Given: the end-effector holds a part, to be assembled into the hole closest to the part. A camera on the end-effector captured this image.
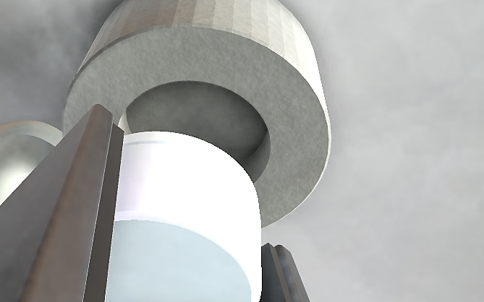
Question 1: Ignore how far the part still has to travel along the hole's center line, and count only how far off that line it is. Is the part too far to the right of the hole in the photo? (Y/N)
N

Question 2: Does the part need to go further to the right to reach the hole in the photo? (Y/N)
Y

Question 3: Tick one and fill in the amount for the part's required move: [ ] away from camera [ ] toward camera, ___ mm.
Away from camera, 6.5 mm

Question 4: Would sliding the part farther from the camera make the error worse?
No

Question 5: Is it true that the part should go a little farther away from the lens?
Yes
